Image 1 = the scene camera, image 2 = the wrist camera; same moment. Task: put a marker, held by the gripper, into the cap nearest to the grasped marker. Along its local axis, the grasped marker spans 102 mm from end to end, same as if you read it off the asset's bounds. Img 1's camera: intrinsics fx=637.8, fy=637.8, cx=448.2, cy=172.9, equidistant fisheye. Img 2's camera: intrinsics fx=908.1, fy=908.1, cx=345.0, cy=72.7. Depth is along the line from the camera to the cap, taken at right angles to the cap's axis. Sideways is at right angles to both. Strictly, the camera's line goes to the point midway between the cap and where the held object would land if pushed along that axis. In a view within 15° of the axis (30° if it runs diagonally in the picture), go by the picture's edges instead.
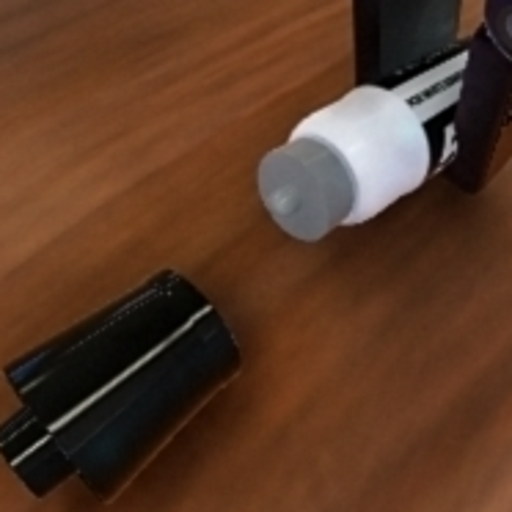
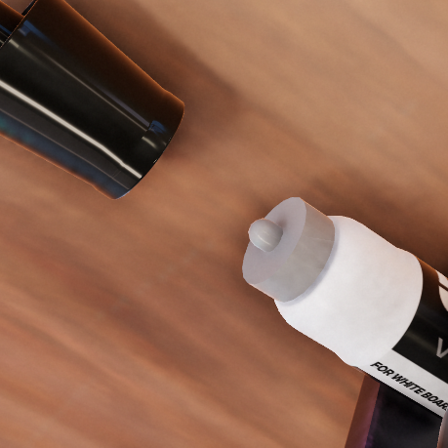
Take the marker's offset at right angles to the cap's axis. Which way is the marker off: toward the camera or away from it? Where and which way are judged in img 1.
Toward the camera, 3.5 mm.

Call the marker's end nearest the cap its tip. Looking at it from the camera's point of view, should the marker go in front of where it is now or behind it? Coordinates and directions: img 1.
behind

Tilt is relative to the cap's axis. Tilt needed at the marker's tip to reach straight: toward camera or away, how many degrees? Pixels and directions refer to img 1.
Away, 3.9°

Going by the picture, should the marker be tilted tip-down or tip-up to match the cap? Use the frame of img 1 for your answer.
tip-down

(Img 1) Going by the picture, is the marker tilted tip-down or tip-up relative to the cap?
tip-up

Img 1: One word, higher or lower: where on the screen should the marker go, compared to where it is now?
lower

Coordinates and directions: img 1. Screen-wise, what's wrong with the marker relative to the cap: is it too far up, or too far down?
It's too far up on the screen.
